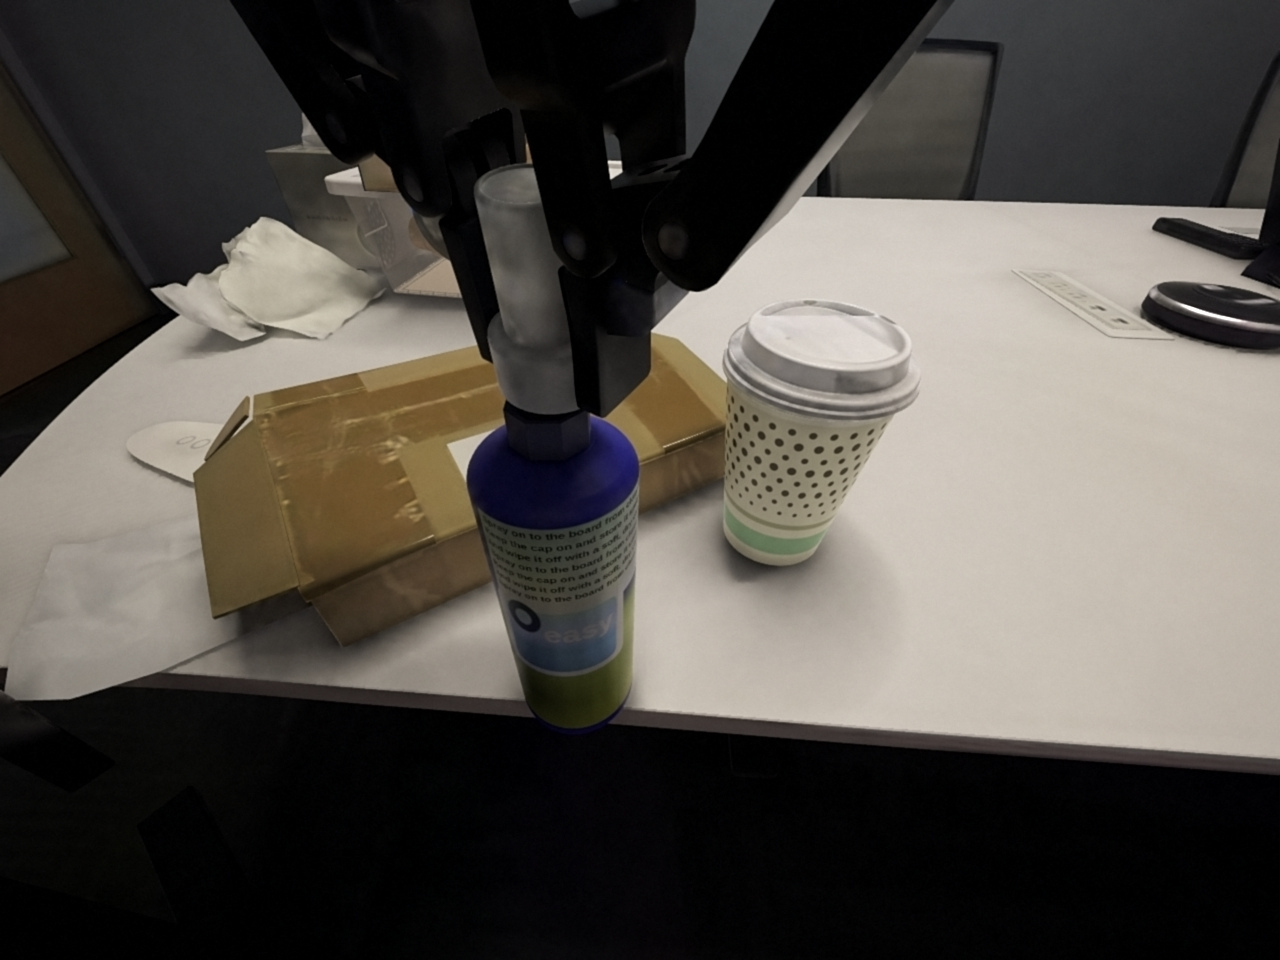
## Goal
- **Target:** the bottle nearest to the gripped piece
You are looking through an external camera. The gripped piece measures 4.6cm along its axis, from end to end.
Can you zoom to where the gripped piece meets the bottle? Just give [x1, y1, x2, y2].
[400, 120, 790, 510]
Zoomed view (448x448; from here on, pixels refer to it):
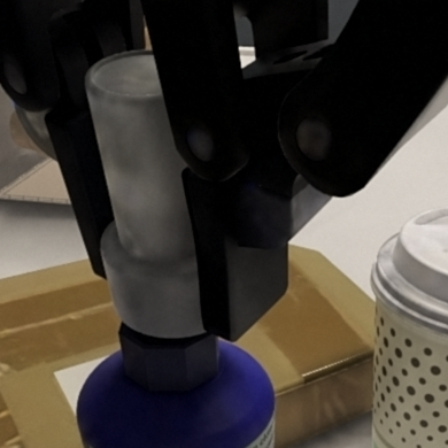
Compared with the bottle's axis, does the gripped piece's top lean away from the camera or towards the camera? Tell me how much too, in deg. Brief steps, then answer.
If it were straight, the gripped piece would be seen about 61° from end-on
It's seen about 50° from end-on
Its top leans 61 - 50 = 11° towards the camera, so its lower end points away from the camera
Answer: 11 degrees towards
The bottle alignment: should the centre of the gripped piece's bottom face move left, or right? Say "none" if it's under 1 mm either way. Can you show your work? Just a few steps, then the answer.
Lower end at (178, 293), bottle at (168, 321)
Gap along the axis ≈ 7.6 mm
Pushed straight on, it lands at (181, 322)
Its miss has a component of 12.6 px right
Scale that way ≈ 4.36 px/mm
Offset = 12.6 / 4.36 = 2.9 mm
Answer: left
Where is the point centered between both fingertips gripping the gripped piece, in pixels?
(188, 287)
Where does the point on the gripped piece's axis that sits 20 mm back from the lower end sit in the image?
(165, 213)
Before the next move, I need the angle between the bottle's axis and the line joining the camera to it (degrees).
59
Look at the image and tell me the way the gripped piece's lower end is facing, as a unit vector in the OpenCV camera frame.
[-0.01, 0.61, 0.79]
